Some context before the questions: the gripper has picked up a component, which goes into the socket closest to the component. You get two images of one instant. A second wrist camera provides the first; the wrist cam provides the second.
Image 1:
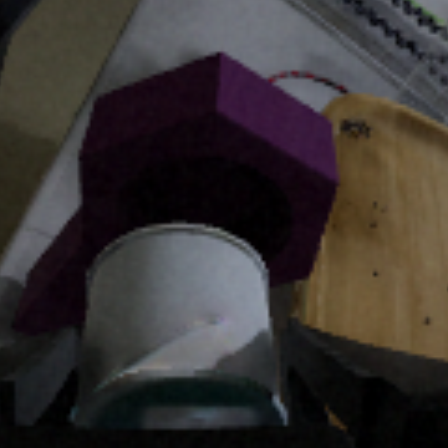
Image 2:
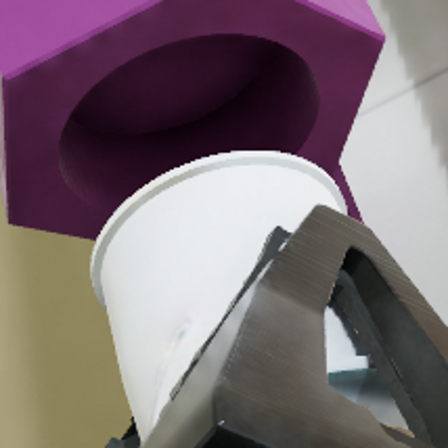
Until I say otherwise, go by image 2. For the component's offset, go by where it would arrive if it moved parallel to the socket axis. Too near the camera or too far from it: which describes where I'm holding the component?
Too far from it.
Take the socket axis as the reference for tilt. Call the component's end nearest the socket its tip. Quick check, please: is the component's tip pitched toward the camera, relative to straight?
No
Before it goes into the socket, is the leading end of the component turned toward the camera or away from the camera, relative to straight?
away
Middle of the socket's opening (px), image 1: (202, 223)
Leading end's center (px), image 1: (177, 289)
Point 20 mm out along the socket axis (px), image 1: (197, 277)
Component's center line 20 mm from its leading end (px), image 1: (177, 348)
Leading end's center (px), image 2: (220, 248)
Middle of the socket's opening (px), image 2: (192, 135)
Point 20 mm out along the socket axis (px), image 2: (223, 217)
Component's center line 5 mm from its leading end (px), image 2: (228, 267)
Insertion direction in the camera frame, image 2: [-0.31, -0.81, 0.50]
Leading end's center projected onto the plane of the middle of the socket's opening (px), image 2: (186, 154)
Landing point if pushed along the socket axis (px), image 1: (184, 227)
